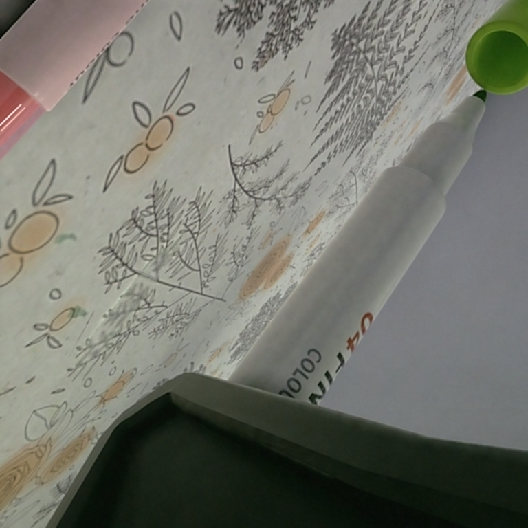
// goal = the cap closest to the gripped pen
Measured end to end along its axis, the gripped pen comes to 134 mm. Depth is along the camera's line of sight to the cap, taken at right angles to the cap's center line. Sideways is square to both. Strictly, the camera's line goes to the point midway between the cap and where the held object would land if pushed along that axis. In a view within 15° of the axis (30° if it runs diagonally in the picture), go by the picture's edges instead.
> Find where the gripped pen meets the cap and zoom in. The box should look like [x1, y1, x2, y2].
[298, 20, 528, 250]
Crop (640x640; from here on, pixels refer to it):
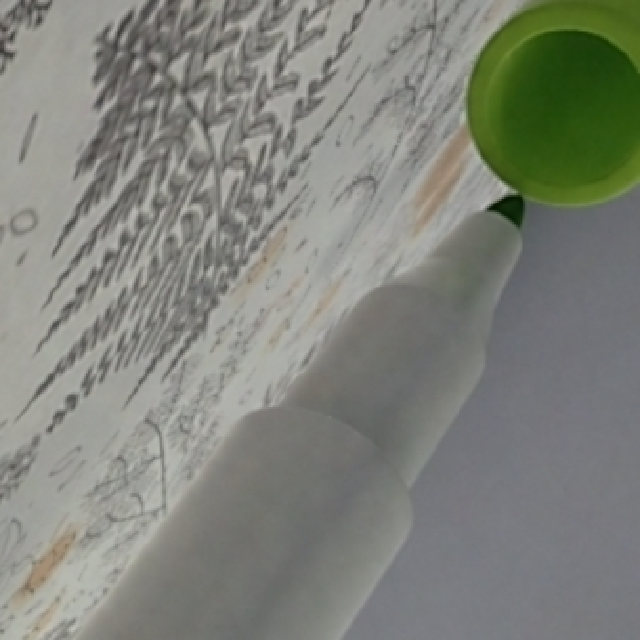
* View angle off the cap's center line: 30 degrees
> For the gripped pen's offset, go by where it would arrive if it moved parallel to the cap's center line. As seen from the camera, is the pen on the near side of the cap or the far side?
far
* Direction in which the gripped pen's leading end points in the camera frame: [0.57, -0.72, 0.38]
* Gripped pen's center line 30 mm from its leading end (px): (255, 573)
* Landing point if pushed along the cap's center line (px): (523, 192)
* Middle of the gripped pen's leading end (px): (518, 197)
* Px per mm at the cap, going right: 18.8
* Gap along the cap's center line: 0.6 mm
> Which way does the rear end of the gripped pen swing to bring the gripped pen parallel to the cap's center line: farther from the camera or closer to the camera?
Closer
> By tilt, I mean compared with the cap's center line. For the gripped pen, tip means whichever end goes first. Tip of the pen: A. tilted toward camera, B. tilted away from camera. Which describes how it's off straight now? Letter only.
A
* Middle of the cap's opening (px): (565, 109)
